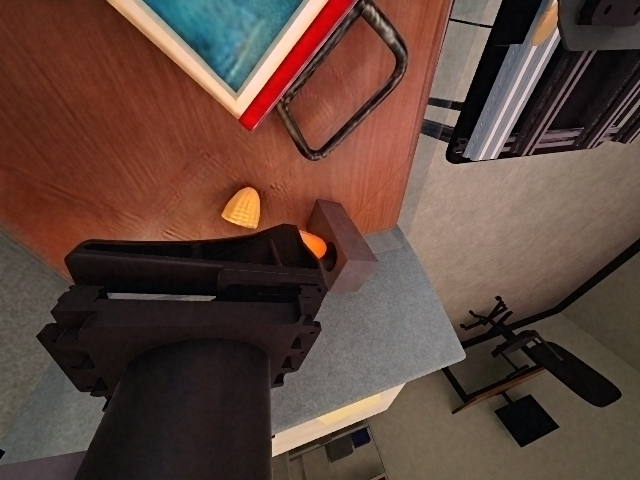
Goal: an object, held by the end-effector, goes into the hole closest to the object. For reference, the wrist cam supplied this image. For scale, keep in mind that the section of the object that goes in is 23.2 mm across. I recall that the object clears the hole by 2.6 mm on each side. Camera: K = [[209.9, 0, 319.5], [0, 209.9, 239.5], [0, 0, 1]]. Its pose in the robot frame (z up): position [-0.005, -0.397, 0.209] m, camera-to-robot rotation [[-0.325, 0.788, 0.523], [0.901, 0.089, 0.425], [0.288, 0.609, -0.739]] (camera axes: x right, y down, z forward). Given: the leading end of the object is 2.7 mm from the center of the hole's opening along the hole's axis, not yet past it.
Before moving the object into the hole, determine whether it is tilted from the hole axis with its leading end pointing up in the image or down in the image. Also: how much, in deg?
2.8° up
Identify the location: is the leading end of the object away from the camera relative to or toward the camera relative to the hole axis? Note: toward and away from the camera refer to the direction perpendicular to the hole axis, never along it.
Away
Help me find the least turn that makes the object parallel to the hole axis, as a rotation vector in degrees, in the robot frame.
[3, 0, -1]
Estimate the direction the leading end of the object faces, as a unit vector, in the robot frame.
[-0.01, 1.00, -0.06]
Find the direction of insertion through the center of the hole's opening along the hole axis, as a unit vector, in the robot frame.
[0.00, 1.00, 0.00]
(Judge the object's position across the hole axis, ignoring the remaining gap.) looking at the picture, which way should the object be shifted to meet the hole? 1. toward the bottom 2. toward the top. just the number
1
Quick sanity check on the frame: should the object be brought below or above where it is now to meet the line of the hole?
Below
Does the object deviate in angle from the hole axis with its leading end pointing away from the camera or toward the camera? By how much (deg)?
2.2° away
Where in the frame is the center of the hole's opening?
(329, 256)
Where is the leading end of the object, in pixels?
(325, 248)
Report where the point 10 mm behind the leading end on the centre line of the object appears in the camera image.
(316, 248)
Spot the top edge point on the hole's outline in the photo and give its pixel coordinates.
(330, 241)
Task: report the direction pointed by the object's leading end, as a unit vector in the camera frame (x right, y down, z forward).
[0.89, 0.04, 0.46]
